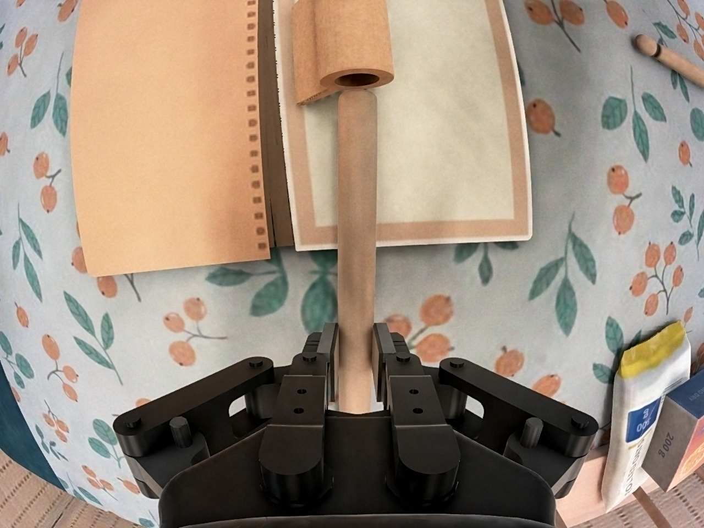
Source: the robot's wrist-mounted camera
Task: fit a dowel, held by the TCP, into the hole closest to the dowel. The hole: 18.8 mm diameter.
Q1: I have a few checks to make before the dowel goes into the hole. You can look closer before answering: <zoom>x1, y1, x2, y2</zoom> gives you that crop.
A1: <zoom>240, 0, 460, 220</zoom>
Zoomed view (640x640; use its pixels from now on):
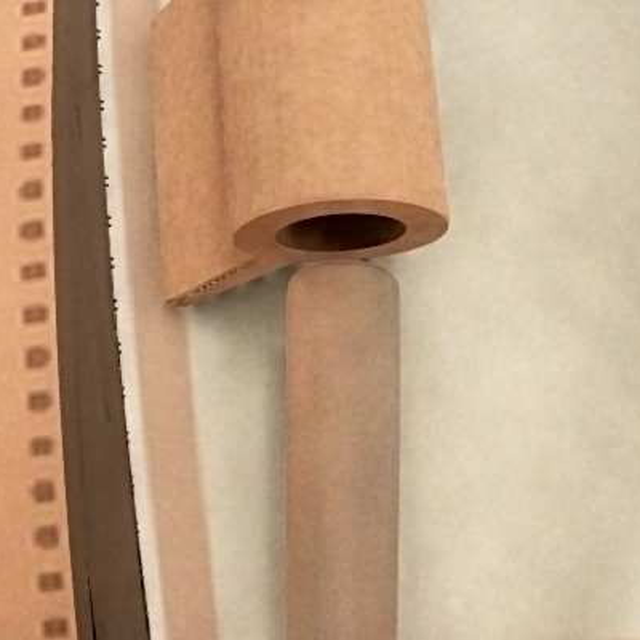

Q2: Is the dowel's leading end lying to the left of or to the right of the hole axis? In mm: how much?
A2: right, 0.1 mm

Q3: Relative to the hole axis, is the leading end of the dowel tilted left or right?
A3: right

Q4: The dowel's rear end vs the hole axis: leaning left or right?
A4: left

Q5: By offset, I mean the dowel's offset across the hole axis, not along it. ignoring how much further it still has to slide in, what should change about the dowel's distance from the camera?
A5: make it closer

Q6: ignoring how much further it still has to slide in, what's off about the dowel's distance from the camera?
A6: it's too far

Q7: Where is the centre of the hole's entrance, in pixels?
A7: (340, 233)

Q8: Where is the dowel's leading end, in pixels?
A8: (344, 263)

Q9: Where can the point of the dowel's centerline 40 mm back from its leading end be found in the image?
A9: (342, 527)

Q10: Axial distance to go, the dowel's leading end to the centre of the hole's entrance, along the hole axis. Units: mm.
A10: 3.5 mm

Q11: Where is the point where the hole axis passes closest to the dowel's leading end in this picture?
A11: (342, 255)

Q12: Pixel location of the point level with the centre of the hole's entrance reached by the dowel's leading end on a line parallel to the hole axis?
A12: (342, 241)
